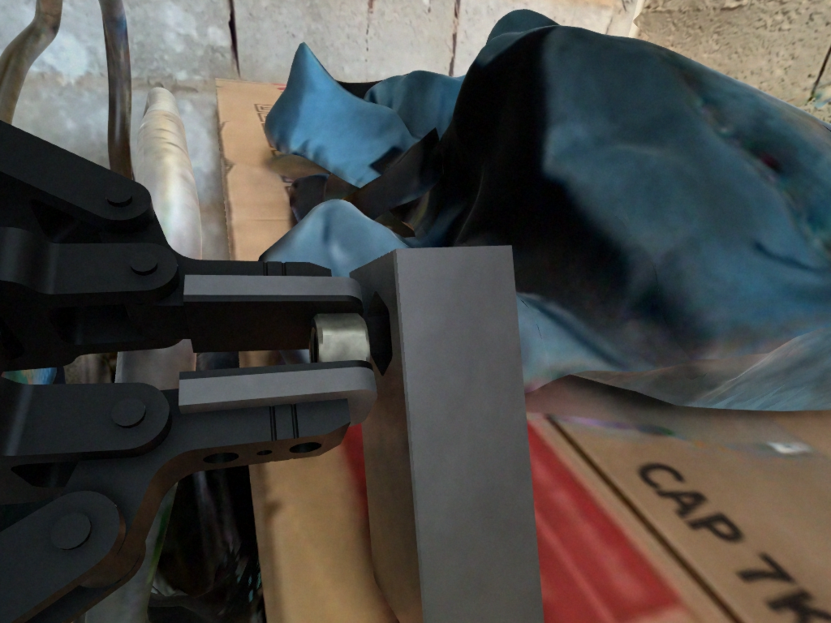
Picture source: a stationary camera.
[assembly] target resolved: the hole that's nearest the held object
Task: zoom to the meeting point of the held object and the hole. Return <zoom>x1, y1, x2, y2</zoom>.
<zoom>280, 260, 450, 430</zoom>
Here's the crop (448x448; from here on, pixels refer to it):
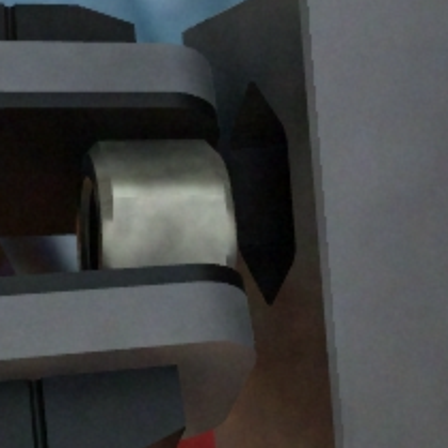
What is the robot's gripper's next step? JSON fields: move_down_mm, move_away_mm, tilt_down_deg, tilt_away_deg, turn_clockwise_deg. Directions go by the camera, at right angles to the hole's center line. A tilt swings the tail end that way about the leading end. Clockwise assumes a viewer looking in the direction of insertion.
{"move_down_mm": -3.1, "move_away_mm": -4.7, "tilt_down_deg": 3, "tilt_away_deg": -1, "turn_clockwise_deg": 0}
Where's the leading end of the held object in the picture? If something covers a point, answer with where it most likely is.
[214, 233]
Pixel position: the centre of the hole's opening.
[260, 193]
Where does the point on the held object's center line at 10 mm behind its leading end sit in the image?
[100, 238]
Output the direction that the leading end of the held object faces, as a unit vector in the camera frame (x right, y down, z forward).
[0.94, -0.02, 0.34]
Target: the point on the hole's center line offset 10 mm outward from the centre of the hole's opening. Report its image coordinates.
[144, 203]
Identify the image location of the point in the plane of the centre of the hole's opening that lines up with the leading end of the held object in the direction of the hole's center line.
[248, 230]
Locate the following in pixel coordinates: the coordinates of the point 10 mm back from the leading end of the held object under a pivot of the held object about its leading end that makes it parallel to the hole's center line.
[101, 245]
